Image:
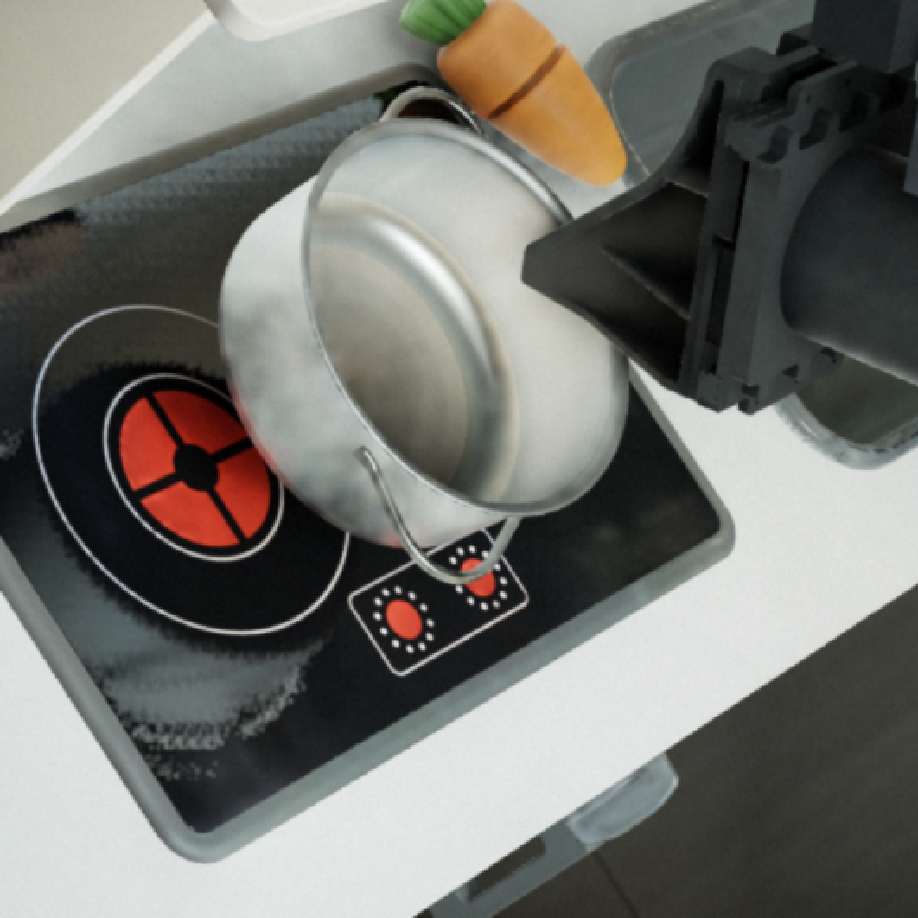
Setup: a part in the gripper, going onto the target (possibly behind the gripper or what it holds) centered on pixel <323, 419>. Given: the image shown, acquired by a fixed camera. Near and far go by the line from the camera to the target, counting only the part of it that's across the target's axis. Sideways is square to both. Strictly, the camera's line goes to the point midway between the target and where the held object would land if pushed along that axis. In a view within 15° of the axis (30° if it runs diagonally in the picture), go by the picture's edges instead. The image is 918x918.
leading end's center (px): [356, 377]
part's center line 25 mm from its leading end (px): [410, 347]
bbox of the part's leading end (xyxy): [220, 221, 485, 537]
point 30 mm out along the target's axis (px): [379, 372]
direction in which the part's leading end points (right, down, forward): [-0.68, 0.34, 0.65]
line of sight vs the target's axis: 46°
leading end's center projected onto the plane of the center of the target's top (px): [284, 438]
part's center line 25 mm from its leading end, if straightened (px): [405, 337]
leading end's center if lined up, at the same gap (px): [394, 359]
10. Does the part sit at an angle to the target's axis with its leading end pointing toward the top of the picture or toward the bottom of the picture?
up
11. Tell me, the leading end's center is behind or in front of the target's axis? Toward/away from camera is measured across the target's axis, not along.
in front
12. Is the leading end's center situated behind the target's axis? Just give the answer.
no
